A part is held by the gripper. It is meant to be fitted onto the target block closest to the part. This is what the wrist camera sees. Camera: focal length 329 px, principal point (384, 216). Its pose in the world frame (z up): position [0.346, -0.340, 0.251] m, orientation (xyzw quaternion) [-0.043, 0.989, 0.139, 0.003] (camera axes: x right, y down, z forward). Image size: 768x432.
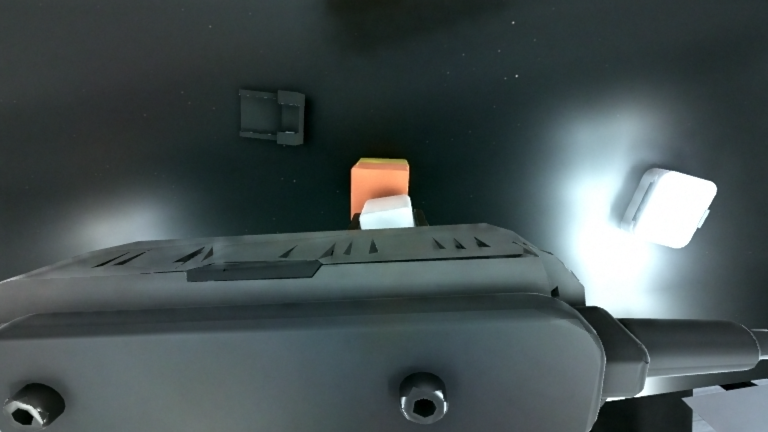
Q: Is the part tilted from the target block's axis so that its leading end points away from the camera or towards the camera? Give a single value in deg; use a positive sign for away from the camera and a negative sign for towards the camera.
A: 0
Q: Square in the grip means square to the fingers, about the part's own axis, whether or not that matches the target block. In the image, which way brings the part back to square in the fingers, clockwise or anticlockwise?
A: clockwise
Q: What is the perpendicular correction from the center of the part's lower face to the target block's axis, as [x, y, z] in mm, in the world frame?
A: [8.2, -13.4, 0.0]
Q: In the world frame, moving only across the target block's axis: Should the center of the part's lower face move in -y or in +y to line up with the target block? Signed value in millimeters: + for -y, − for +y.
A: 13.4
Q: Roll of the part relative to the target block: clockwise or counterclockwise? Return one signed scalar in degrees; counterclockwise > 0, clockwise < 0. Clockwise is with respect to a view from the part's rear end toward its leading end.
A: 11
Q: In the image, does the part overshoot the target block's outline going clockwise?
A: No.
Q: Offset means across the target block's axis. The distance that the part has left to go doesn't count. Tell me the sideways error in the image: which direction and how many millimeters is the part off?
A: Right, 7.8 mm
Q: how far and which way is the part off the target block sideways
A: 7.8 mm right
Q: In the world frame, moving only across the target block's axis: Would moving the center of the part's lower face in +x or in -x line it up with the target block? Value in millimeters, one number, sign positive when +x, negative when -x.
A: 8.2
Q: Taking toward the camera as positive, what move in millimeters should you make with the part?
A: 13.6 mm
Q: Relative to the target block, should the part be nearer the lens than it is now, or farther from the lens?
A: Nearer
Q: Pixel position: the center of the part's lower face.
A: (390, 222)
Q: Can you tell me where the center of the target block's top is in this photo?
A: (379, 198)
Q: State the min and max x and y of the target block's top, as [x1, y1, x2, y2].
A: [350, 167, 409, 228]
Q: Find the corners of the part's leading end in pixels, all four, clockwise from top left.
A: (364, 199), (409, 193), (416, 245), (373, 251)
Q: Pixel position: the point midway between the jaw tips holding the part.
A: (390, 224)
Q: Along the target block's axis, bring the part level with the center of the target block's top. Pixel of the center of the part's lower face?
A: (390, 221)
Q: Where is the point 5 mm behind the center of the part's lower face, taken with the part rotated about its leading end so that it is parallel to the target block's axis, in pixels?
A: (390, 225)
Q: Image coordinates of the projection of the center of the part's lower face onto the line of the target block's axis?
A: (378, 199)
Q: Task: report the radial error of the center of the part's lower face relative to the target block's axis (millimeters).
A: 15.7 mm
